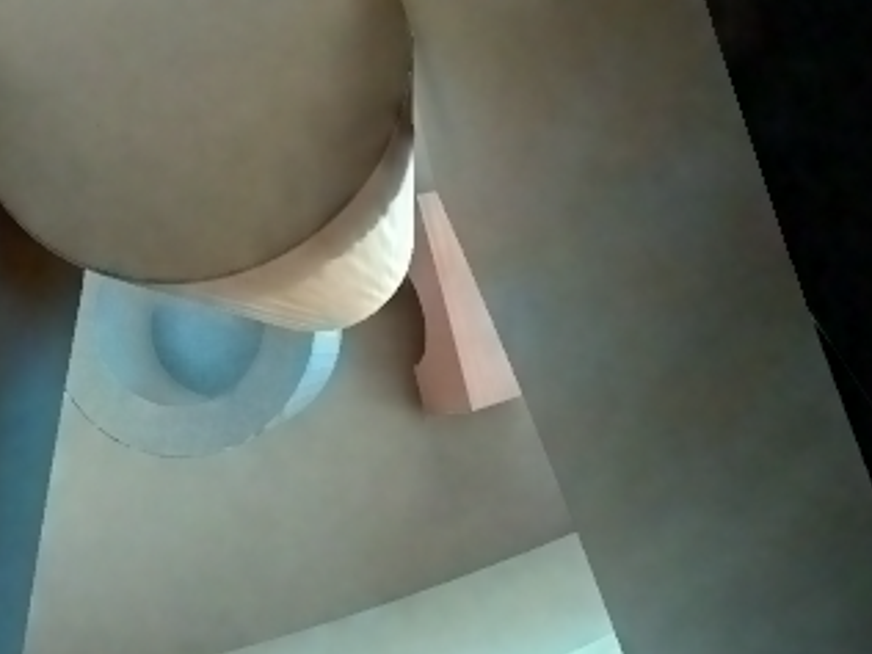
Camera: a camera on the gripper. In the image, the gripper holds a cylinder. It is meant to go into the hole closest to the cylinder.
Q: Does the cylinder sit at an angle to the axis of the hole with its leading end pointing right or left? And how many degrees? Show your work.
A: Leading end at [316, 235]
50 mm back along its center line: [268, 172]
If it were straight, that would be at [270, 176]
The difference has a component of 1.8 px left
At about 9.72 px/mm, that's 1.8 / 9.72 = 0.2 mm
Its back end leans asin(0.2 / 50) = 0° that way
=> 0 degrees
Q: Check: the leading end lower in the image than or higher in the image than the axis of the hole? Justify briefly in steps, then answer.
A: Leading end at [316, 235], hole at [177, 319]
Gap along the axis ≈ 17.4 mm
Pushed straight in, it lands at [325, 247]
Its miss has a component of 69.1 px up in the image
Scale that way ≈ 5.81 px/mm
Offset = 69.1 / 5.81 = 11.9 mm
=> higher
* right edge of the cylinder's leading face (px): [413, 231]
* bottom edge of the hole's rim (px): [177, 406]
